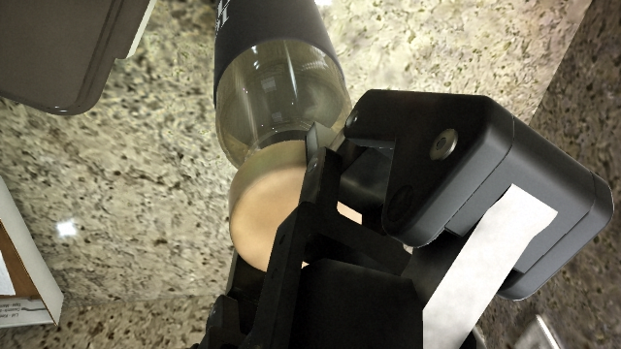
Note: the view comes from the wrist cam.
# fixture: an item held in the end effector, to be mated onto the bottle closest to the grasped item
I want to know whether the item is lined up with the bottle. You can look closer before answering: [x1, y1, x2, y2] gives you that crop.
[170, 80, 390, 300]
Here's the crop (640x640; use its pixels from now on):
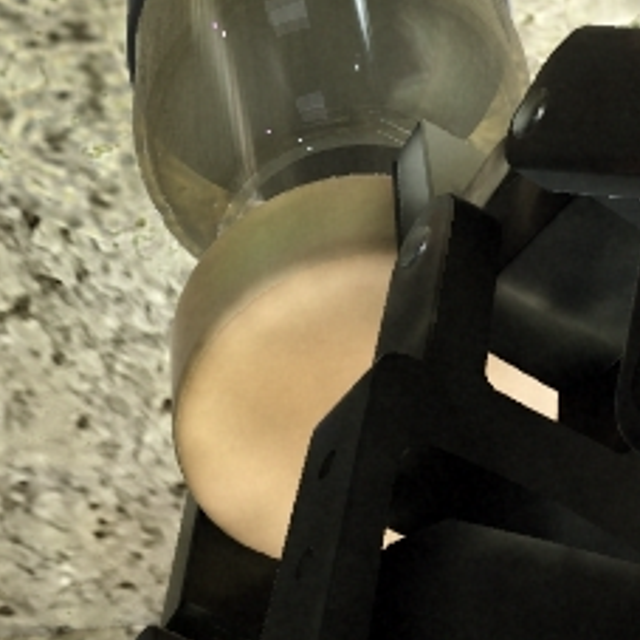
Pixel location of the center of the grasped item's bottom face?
[352, 334]
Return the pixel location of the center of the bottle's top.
[355, 245]
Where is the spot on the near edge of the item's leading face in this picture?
[322, 174]
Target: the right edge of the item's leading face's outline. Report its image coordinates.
[527, 297]
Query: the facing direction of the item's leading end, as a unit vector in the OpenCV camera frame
[-0.19, -0.50, 0.84]
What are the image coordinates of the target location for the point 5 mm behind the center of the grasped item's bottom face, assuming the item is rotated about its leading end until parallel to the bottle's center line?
[357, 360]
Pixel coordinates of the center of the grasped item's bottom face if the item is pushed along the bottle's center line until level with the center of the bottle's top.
[338, 243]
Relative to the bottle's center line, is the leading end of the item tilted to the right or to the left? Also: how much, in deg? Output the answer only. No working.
4 degrees left
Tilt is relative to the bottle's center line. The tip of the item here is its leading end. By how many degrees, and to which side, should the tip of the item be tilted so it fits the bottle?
4° to the right
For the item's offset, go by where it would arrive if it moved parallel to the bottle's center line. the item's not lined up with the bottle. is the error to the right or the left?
to the left
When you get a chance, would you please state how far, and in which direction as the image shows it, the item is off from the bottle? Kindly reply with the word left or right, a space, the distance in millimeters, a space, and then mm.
left 2.5 mm
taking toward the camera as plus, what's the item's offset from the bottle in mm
+1.0 mm
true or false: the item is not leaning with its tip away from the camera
false
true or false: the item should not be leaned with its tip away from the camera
true
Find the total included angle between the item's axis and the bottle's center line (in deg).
12
